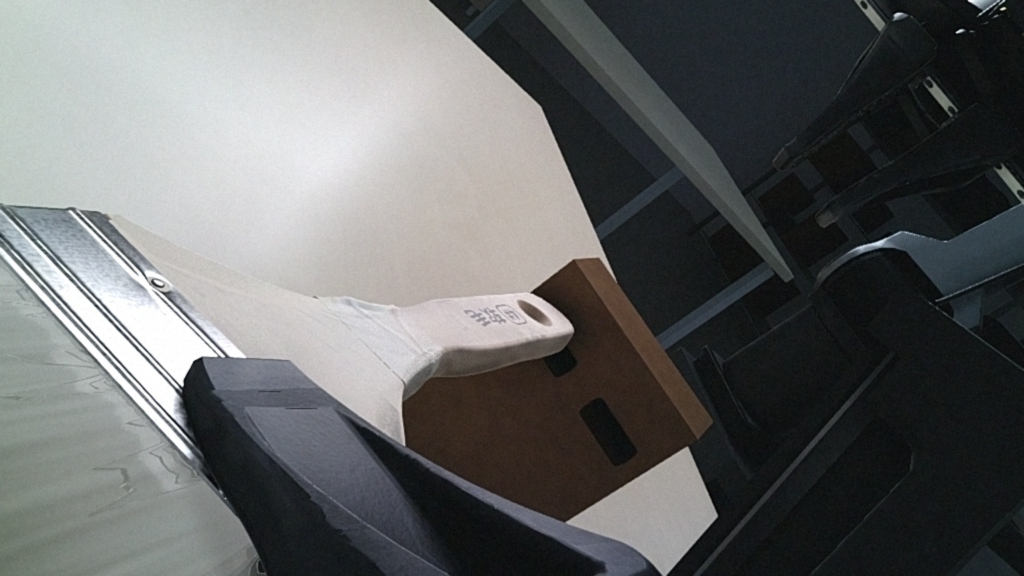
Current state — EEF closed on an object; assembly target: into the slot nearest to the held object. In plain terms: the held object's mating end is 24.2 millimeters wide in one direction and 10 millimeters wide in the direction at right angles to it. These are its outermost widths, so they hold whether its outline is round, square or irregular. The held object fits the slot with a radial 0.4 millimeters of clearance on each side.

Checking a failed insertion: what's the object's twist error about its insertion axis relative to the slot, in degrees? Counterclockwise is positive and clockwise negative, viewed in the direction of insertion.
17°
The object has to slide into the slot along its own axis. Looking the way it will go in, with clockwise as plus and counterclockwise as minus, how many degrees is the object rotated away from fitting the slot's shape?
-17°
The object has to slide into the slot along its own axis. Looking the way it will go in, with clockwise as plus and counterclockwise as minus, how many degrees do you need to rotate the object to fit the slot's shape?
+17°
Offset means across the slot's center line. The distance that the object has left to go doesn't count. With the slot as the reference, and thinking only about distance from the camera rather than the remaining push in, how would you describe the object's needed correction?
Further from the camera
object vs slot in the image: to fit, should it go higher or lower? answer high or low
low
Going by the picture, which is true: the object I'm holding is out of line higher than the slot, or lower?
higher
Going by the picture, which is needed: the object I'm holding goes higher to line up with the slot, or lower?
lower
